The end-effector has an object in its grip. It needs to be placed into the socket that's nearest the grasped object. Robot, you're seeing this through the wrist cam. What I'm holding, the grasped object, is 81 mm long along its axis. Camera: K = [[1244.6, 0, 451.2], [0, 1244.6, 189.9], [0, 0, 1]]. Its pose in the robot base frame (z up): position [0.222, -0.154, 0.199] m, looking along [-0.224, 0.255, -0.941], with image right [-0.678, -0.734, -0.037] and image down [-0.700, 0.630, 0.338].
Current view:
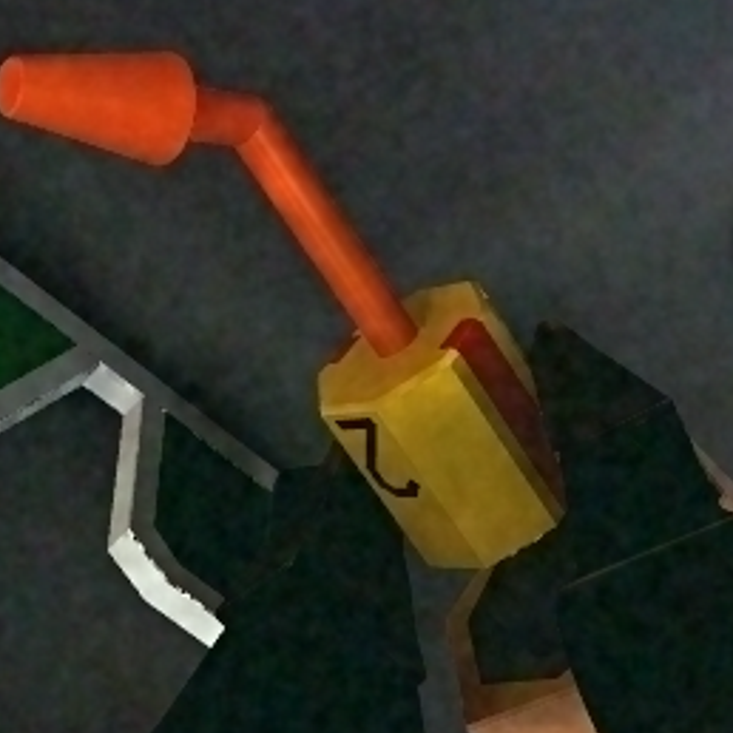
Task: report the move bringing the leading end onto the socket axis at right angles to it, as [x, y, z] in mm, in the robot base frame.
[0.0, 0.5, -2.0]
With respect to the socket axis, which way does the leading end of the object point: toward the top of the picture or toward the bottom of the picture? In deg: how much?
down, 10°
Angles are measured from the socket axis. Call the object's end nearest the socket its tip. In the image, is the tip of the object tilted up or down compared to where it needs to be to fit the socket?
down
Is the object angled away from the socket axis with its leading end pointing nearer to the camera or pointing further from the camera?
further
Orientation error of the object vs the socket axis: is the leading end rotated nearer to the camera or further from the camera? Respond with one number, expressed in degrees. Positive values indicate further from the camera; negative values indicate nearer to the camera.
+7
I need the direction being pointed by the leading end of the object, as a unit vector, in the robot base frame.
[-0.98, 0.21, -0.04]
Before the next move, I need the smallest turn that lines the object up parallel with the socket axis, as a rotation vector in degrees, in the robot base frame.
[0, 2, 12]
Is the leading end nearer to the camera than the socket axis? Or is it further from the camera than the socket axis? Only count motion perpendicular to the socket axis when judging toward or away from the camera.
nearer
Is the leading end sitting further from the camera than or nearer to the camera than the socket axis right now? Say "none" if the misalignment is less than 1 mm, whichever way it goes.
nearer
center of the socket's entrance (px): (572, 561)
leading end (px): (506, 501)
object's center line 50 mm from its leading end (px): (296, 191)
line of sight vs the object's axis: 59°
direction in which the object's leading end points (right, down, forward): [0.51, 0.80, 0.31]
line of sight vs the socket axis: 62°
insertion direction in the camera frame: [0.68, 0.70, 0.22]
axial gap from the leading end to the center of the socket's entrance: 13.9 mm
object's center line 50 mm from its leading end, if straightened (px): (229, 235)
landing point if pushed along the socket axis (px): (576, 568)
